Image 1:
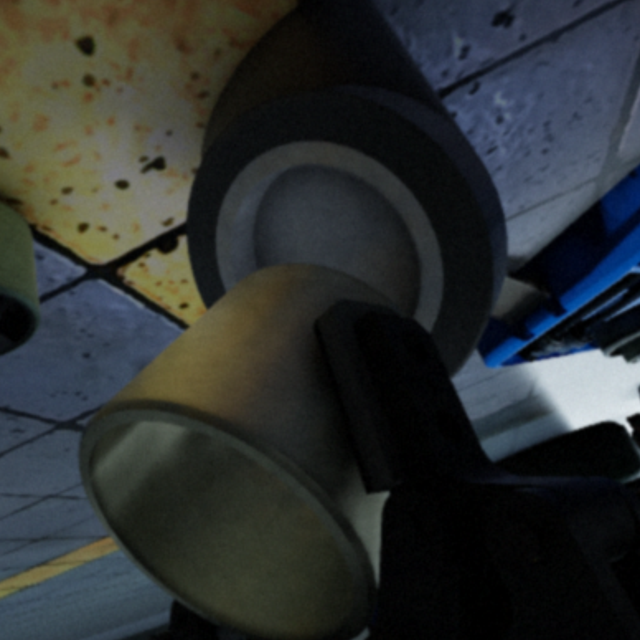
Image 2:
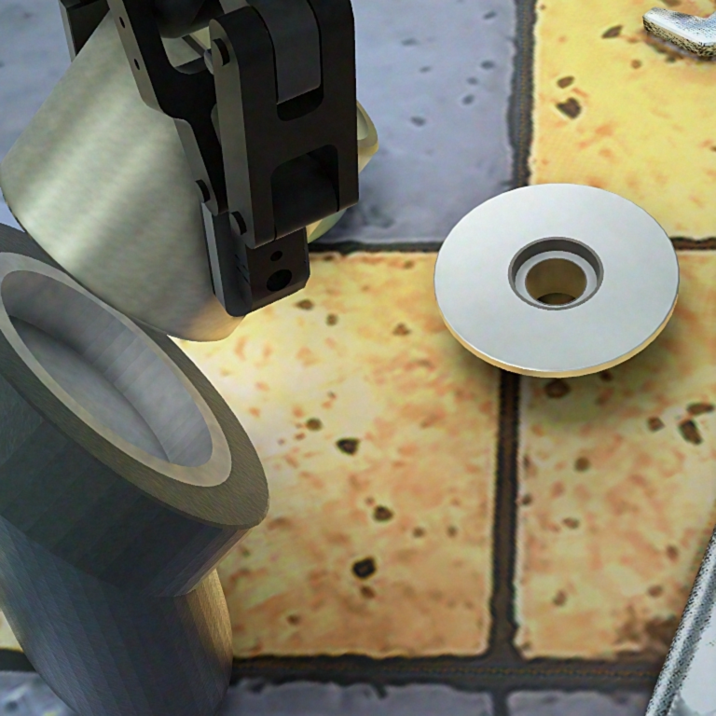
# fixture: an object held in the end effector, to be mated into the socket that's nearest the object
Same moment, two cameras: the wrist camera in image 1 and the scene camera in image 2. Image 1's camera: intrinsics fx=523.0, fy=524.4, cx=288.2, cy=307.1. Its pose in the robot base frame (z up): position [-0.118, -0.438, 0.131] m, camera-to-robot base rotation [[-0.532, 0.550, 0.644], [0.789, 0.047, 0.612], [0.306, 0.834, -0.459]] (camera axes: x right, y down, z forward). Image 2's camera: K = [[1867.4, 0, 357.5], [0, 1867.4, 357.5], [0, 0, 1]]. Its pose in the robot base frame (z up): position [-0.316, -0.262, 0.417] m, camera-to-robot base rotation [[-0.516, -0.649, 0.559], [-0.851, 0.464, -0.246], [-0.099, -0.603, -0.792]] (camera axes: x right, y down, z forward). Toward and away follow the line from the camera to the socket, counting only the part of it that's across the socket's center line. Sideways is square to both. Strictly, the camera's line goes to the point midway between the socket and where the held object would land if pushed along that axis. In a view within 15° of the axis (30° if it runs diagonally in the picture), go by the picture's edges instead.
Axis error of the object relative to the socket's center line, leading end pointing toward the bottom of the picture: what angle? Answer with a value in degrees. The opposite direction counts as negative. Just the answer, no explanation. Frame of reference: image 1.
-7
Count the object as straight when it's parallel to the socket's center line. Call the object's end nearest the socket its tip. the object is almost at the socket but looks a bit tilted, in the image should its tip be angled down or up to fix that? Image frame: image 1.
its tip should be angled down.
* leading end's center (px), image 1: [318, 369]
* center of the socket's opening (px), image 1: [317, 270]
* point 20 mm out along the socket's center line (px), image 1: [288, 292]
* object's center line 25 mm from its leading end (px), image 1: [283, 425]
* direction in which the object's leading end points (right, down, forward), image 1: [0.41, -0.48, 0.78]
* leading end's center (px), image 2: [117, 248]
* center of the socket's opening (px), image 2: [109, 366]
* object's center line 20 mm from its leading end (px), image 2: [164, 186]
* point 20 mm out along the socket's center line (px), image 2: [160, 312]
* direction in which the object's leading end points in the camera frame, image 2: [-0.61, 0.73, 0.32]
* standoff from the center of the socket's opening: 29 mm
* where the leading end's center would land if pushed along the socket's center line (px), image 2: [42, 331]
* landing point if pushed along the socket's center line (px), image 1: [355, 327]
